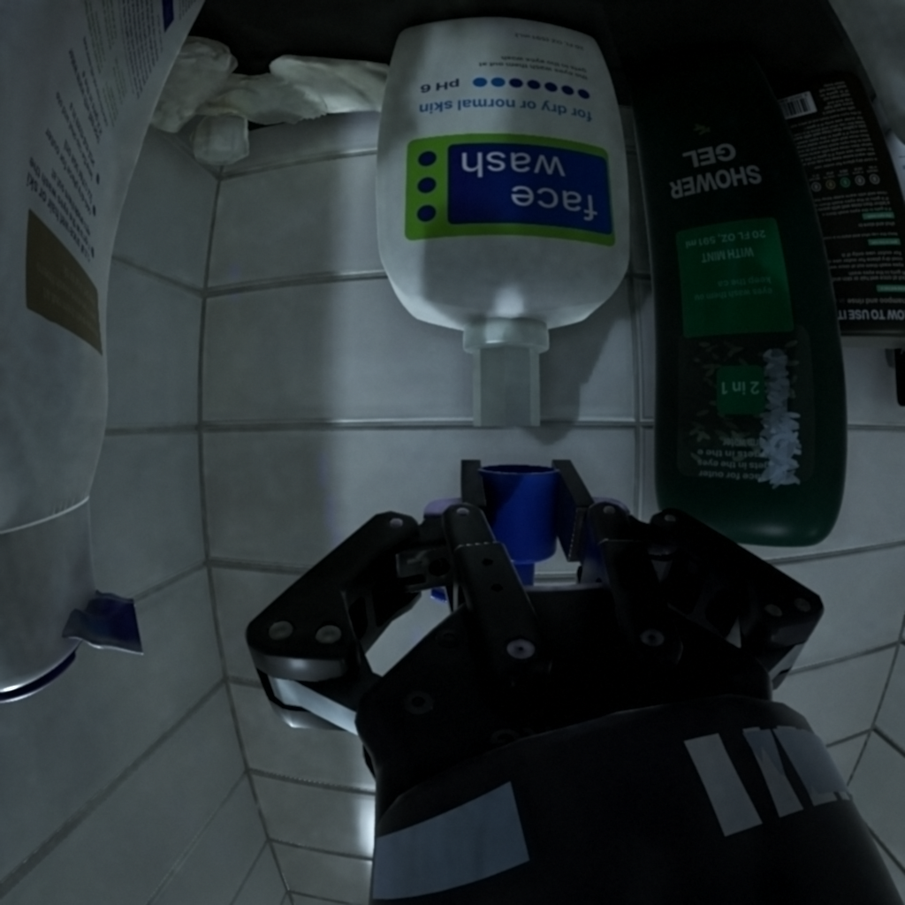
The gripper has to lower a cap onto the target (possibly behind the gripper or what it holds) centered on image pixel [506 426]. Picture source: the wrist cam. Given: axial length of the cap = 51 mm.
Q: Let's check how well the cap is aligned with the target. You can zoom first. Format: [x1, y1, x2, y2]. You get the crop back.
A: [400, 370, 650, 620]
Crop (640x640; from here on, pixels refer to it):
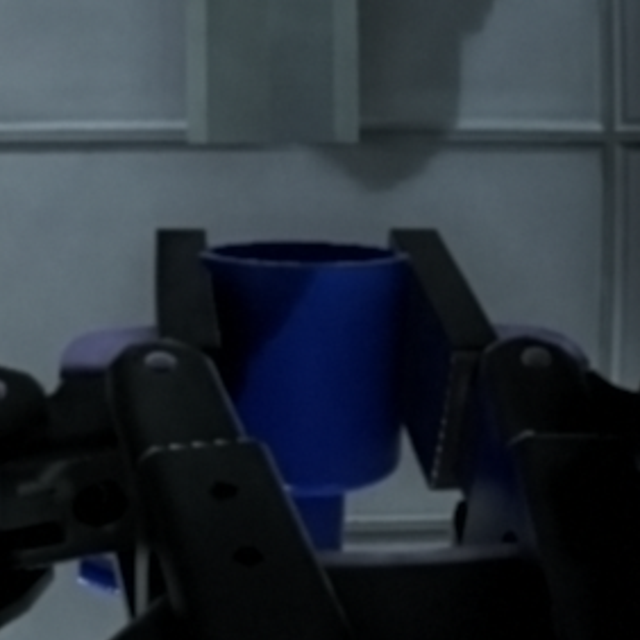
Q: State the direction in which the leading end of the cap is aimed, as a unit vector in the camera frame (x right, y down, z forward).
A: [0.00, -1.00, -0.08]
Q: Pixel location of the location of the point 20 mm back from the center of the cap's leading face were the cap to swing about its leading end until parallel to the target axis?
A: (301, 392)
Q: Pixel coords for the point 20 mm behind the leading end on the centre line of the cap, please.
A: (300, 391)
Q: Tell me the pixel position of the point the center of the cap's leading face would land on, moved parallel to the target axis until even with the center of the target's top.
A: (303, 142)
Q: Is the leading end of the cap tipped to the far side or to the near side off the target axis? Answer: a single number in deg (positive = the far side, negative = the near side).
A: -2
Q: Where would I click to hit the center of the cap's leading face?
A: (303, 251)
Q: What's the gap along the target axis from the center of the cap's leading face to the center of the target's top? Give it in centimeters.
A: 1.51 cm
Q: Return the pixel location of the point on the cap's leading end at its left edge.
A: (193, 250)
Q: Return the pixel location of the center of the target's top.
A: (272, 143)
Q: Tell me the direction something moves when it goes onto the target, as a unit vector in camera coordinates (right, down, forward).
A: [-0.01, -1.00, -0.05]
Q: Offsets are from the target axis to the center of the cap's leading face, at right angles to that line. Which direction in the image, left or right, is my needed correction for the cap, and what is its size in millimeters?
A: Left, 4.3 mm
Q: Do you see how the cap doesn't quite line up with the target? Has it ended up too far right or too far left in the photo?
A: It's ended up too far right.
